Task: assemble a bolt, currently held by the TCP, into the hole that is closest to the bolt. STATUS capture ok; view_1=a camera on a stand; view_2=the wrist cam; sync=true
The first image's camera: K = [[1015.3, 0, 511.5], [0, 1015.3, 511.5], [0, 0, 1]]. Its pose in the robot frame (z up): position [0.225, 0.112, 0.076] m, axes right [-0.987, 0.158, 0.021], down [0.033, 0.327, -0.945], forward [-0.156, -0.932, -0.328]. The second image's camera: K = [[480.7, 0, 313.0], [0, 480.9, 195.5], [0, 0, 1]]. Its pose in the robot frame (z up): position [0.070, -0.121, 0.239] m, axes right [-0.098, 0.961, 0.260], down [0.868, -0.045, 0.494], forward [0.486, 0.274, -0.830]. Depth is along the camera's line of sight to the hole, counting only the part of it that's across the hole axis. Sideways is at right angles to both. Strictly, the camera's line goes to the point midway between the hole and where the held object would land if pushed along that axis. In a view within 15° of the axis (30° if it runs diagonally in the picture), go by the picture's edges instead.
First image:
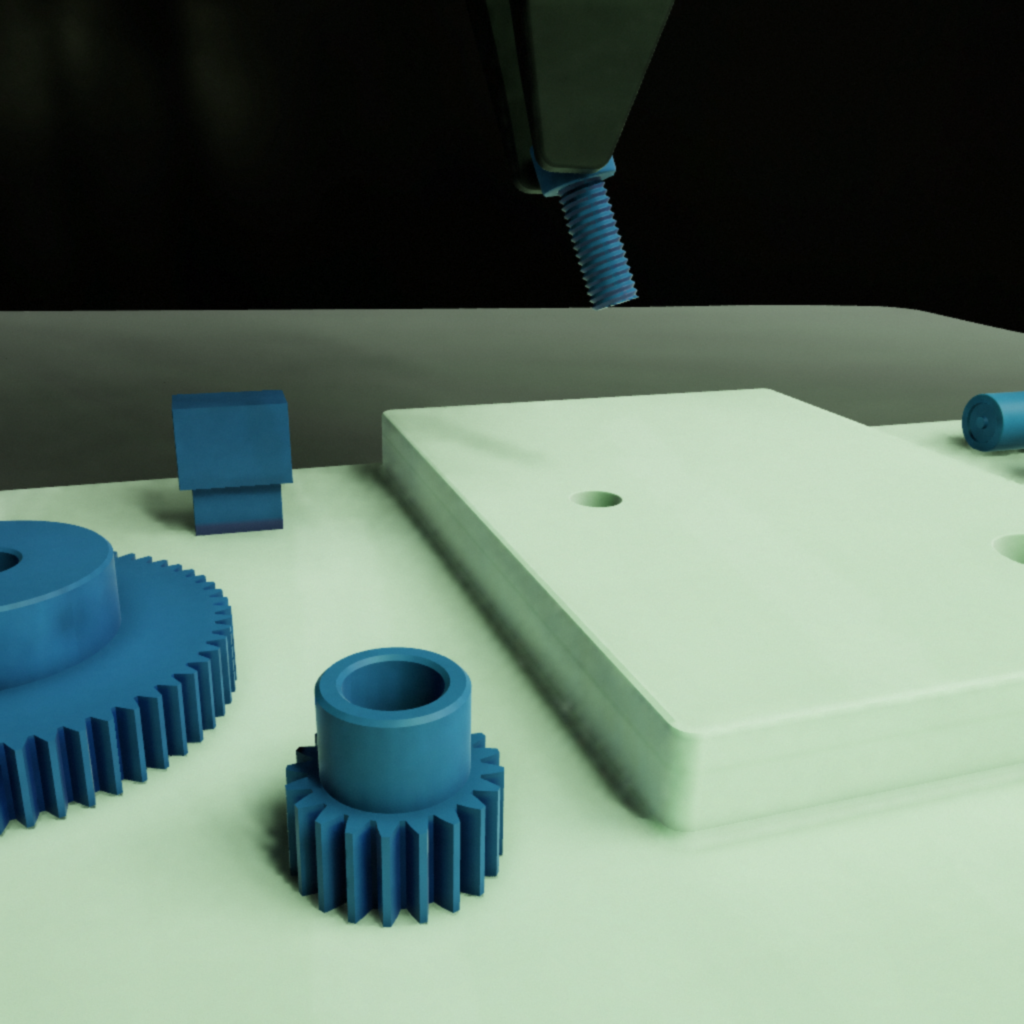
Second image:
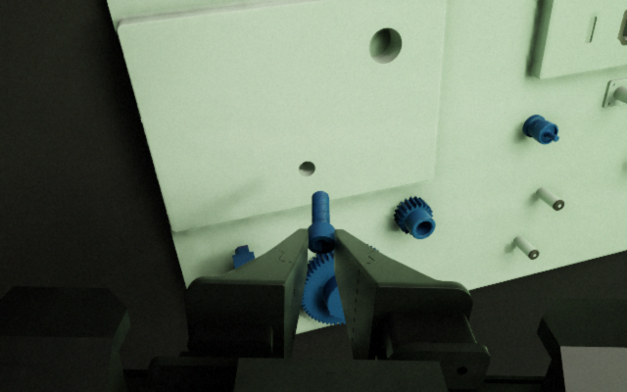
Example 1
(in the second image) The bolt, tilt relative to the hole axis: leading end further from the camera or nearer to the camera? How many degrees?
Nearer, 9°
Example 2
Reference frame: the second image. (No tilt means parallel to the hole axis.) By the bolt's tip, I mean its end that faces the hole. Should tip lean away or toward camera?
away
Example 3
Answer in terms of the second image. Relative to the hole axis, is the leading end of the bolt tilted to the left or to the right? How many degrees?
Right, 19°
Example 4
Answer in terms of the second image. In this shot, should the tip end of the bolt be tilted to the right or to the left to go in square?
It should be tilted to the left.
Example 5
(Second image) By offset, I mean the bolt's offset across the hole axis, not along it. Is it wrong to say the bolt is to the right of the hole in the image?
Yes
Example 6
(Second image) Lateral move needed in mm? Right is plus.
0.7 mm
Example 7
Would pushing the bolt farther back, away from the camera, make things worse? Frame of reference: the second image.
No
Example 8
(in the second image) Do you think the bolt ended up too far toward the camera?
Yes
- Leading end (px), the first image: (616, 304)
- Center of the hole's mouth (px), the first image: (595, 498)
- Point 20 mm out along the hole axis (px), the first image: (601, 386)
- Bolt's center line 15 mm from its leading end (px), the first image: (590, 216)
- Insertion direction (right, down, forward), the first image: [-0.02, 0.94, 0.33]
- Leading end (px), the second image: (320, 196)
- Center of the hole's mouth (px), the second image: (306, 169)
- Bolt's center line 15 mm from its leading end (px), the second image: (321, 221)
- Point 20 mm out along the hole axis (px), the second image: (316, 187)
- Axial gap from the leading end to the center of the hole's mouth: 33.5 mm
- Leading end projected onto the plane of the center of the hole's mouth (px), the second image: (303, 165)
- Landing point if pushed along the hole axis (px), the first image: (605, 493)
